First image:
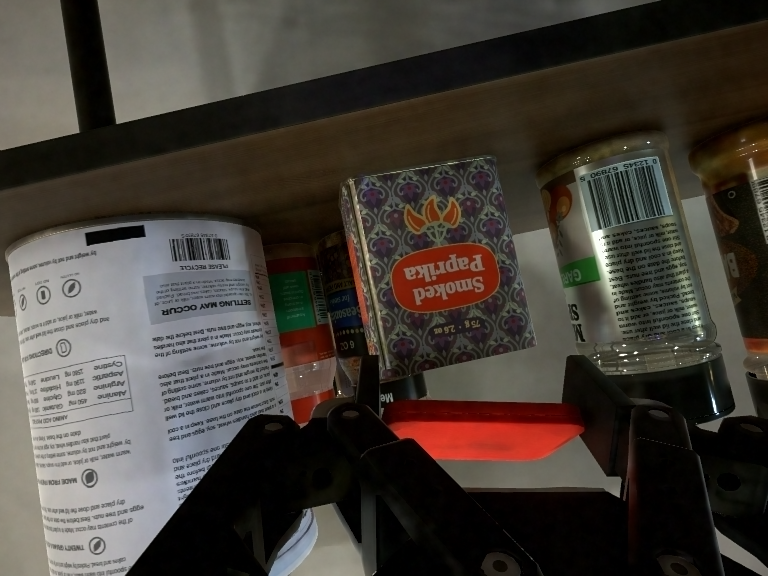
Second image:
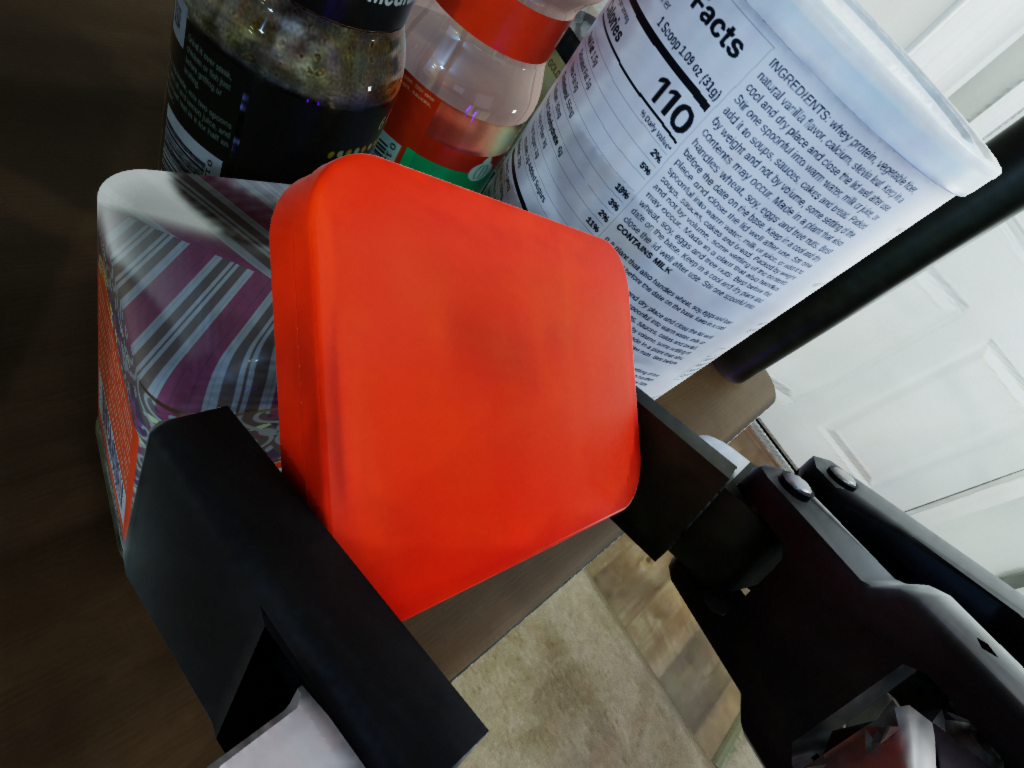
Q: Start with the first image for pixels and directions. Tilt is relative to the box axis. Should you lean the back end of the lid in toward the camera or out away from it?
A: away
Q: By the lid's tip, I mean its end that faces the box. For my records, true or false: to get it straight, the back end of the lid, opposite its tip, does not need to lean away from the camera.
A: False
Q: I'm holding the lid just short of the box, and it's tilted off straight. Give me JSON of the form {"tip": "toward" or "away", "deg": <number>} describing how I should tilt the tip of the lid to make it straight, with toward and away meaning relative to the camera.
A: {"tip": "toward", "deg": 30}
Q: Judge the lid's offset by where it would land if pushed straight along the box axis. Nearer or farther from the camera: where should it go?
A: farther
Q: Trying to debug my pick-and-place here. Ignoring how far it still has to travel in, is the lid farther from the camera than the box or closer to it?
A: Closer
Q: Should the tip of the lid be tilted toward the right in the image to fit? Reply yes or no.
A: no
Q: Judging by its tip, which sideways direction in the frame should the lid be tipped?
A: Left
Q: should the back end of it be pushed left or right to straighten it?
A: right
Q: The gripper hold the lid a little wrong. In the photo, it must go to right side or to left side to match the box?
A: Left side
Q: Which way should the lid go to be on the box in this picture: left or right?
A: left
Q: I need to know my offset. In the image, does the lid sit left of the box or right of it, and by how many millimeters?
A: Right of it, 2.8 mm
